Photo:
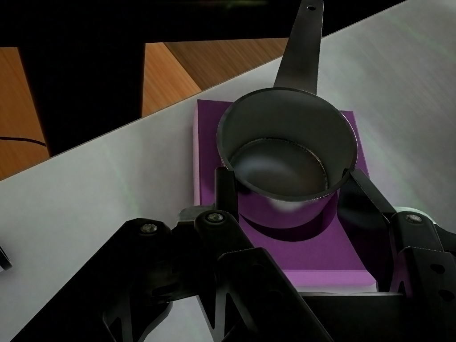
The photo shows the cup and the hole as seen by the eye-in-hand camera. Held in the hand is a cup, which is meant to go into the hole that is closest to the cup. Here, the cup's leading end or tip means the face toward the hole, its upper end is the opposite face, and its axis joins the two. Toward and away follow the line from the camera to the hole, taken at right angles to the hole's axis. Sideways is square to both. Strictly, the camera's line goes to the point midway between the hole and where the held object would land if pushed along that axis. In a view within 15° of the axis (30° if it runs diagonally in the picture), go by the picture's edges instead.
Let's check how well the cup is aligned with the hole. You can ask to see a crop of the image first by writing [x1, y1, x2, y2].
[200, 50, 430, 280]
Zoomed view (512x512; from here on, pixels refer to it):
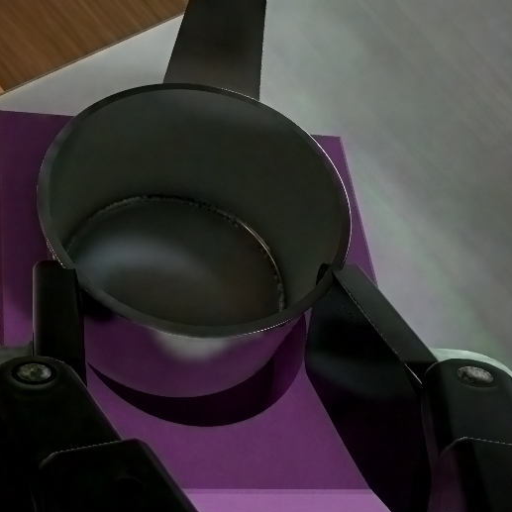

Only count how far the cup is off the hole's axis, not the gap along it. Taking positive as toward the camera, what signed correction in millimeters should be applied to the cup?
-4.3 mm

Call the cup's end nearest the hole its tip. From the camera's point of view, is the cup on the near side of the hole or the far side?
The near side.

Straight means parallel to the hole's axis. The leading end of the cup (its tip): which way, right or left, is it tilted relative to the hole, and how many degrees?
Right, 8°

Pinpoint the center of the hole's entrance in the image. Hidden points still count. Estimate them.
[187, 308]

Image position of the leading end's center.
[168, 291]

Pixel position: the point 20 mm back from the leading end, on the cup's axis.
[184, 234]

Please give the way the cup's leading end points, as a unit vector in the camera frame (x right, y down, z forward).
[-0.05, 0.55, 0.84]

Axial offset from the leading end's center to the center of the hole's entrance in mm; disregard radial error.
8.1 mm

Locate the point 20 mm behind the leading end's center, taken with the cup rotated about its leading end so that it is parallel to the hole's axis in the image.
[199, 238]

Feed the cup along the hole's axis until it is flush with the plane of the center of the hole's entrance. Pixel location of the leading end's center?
[158, 310]

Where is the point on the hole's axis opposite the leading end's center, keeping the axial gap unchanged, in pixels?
[199, 289]
